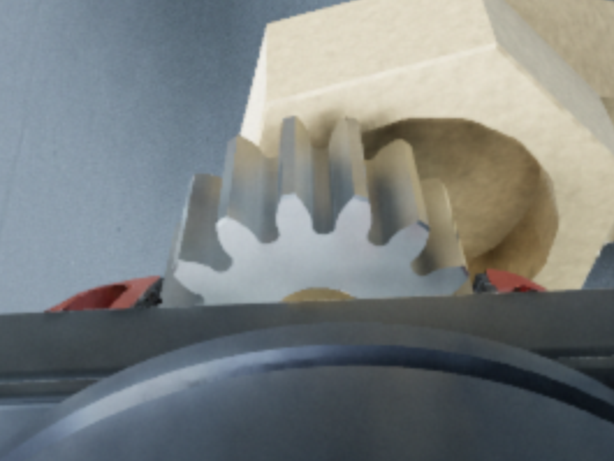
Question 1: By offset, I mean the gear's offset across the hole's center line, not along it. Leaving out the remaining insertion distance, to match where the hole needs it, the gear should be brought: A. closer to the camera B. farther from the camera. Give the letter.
B
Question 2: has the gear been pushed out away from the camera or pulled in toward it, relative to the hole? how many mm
pulled in toward the camera, 6 mm
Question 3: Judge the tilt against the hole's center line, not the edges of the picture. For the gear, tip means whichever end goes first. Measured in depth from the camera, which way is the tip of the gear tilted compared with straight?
Away from the camera
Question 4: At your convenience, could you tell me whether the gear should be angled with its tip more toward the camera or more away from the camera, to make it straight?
Toward
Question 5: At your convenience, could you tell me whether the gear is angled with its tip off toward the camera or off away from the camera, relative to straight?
Away
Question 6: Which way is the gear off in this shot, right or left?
It's off to the left.
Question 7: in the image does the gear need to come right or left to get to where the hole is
right
